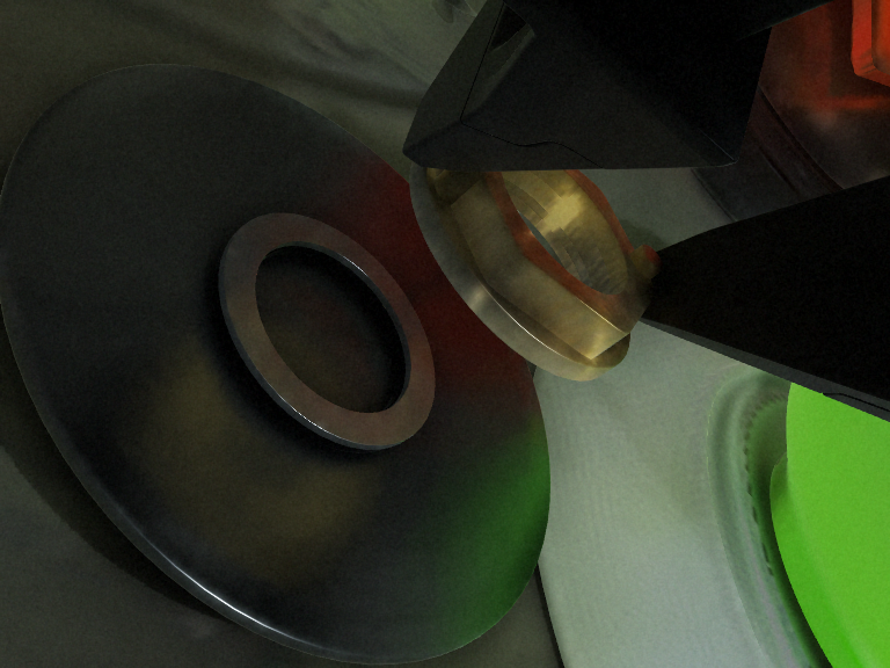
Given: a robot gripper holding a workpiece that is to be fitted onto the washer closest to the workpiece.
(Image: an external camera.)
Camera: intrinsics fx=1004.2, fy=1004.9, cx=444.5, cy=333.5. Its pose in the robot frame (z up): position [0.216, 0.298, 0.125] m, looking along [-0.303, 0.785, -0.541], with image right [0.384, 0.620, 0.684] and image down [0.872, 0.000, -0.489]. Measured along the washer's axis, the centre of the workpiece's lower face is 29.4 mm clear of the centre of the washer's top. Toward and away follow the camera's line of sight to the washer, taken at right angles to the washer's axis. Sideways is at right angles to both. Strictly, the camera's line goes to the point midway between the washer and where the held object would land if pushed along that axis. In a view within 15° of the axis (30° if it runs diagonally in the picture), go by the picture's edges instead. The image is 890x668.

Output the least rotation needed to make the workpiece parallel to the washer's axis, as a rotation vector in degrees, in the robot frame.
[1, 3, 0]
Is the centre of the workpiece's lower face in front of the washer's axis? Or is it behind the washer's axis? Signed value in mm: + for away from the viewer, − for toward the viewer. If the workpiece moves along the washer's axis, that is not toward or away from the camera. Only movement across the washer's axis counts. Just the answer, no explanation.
9.2
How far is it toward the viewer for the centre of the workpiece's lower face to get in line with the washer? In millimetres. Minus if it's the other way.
9.2
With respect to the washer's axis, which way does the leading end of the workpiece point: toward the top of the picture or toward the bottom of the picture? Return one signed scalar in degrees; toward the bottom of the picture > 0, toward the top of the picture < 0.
3
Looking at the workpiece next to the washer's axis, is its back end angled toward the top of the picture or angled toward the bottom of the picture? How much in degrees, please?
Up, 3°
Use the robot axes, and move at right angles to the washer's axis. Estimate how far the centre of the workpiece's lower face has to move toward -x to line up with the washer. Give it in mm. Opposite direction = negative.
4.6
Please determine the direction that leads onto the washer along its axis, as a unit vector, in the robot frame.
[0.00, 0.00, -1.00]
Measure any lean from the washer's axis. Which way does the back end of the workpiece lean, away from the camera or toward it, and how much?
Away from the camera, 2 degrees.
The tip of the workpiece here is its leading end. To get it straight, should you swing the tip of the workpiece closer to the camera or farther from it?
farther
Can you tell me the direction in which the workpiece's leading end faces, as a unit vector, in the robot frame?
[0.06, -0.02, -1.00]
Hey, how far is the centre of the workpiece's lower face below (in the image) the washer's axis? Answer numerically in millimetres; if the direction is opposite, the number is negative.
9.2
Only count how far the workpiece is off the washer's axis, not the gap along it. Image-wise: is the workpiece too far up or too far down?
Too far down
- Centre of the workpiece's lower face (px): (516, 259)
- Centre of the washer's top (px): (338, 324)
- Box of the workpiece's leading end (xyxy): [408, 145, 613, 381]
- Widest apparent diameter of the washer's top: 269 px
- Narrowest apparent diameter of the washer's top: 163 px
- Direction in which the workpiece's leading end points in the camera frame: [-0.67, 0.54, 0.51]
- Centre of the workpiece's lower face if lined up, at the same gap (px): (459, 228)
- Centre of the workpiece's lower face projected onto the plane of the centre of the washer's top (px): (395, 347)
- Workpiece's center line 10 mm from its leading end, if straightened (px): (563, 224)
